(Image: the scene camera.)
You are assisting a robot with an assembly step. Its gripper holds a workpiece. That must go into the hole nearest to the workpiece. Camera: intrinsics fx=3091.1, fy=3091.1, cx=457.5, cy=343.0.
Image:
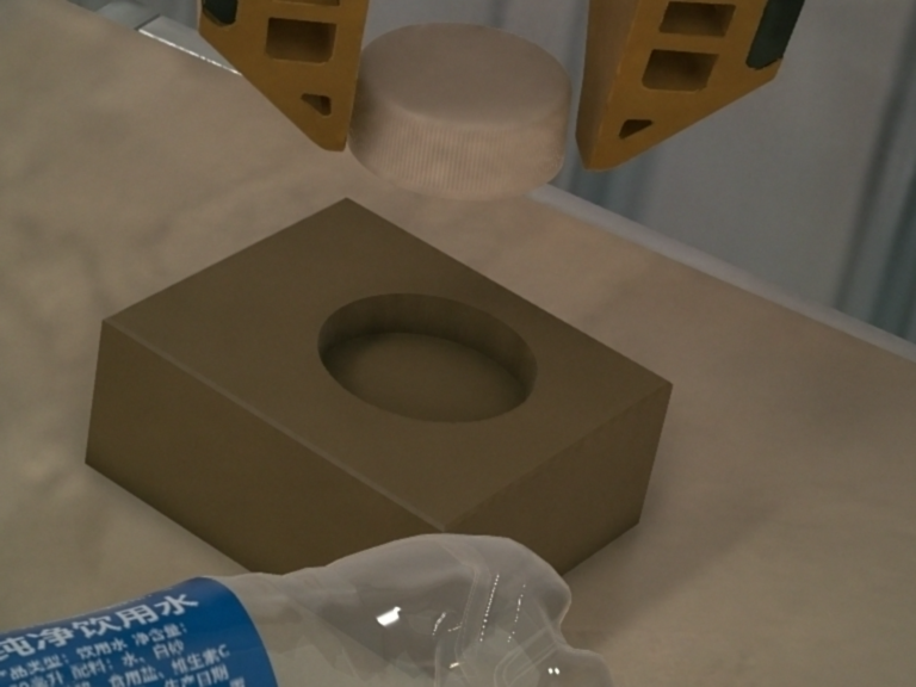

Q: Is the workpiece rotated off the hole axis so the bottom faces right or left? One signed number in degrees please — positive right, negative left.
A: 3
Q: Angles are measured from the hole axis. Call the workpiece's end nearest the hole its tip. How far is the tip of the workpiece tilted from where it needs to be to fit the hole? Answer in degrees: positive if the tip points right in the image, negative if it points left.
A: +3°
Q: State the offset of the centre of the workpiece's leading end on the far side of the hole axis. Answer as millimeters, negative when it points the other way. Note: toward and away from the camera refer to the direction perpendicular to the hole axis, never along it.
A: 16
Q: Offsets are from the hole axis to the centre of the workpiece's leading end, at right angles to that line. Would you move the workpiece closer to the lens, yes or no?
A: Yes
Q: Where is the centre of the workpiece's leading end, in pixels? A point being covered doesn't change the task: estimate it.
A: [455, 144]
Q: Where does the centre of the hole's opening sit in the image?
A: [428, 356]
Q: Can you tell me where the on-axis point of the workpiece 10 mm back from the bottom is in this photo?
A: [461, 90]
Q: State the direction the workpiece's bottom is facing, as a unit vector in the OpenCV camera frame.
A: [-0.11, 0.83, 0.55]
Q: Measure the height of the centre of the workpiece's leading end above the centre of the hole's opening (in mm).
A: 31 mm
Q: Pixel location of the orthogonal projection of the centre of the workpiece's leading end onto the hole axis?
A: [459, 195]
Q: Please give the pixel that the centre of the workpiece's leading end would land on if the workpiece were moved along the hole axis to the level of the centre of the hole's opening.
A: [424, 302]
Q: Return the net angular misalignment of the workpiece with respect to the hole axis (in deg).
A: 3°
